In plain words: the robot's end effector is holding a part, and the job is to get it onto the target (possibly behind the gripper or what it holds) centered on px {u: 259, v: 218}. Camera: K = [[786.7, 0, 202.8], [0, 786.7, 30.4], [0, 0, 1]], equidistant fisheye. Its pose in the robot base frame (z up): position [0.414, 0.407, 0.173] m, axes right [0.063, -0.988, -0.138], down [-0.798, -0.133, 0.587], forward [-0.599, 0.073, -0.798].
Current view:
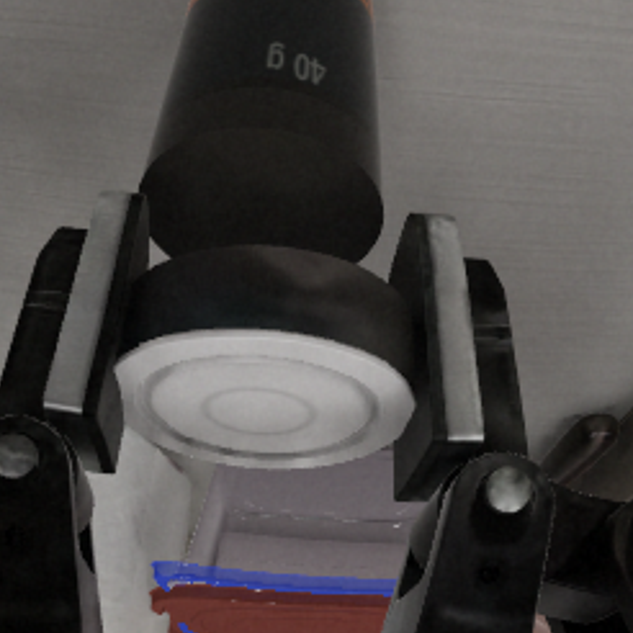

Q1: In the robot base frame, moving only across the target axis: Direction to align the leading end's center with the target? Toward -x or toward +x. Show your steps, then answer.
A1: Move to the right ≈ -2.9 mm, along [0.05, -1.00, 0.00]
Move further from the camera ≈ 3.8 mm, along [-1.00, -0.05, 0.00]
x: -2.9 × 0.05 + 3.8 × -1.0 = -3.9 mm
Answer: -x
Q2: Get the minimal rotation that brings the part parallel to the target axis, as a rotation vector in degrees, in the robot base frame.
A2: [-1, 1, 0]
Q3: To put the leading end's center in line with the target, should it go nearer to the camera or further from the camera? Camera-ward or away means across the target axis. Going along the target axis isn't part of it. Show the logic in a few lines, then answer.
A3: Leading end at (266, 332), target at (259, 218)
Gap along the axis ≈ 24.0 mm
Pushed straight on, it lands at (278, 204)
Its miss has a component of 15.5 px nearer to the camera
Scale that way ≈ 4.03 px/mm
Offset = 15.5 / 4.03 = 3.8 mm
Answer: further
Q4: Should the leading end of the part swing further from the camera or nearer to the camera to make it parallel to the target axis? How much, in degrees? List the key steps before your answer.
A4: Leading end at (266, 332)
10 mm back along its center line: (260, 395)
If it were straight, that would be at (259, 394)
The difference has a component of 0.6 px further from the camera
At about 3.39 px/mm, that's 0.6 / 3.39 = 0.2 mm
Its back end leans asin(0.2 / 10) = 1° that way, so its leading end points nearer to the camera
Answer: further, 1°
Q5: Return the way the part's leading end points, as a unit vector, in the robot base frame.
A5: [0.02, 0.02, -1.00]
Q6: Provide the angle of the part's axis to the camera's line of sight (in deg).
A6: 59°
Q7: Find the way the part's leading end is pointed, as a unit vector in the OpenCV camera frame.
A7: [0.12, -0.60, 0.79]
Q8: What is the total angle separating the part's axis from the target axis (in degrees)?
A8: 1°
